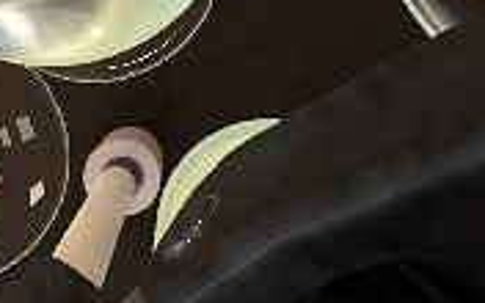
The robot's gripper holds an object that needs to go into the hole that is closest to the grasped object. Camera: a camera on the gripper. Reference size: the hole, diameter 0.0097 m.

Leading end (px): [116, 184]
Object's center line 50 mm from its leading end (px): [103, 212]
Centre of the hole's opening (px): [122, 177]
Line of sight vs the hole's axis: 5 degrees
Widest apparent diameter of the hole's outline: 44 px
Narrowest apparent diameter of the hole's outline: 43 px
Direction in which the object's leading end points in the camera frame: [0.02, -0.01, 1.00]
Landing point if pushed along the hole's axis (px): [117, 183]
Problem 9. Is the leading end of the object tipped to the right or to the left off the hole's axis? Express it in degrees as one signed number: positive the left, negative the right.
-1
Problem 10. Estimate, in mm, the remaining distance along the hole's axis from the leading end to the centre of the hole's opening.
Hard to tell when looking along the axis: roughly 0 to 10 mm. A look from the side would help.
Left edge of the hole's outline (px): [100, 177]
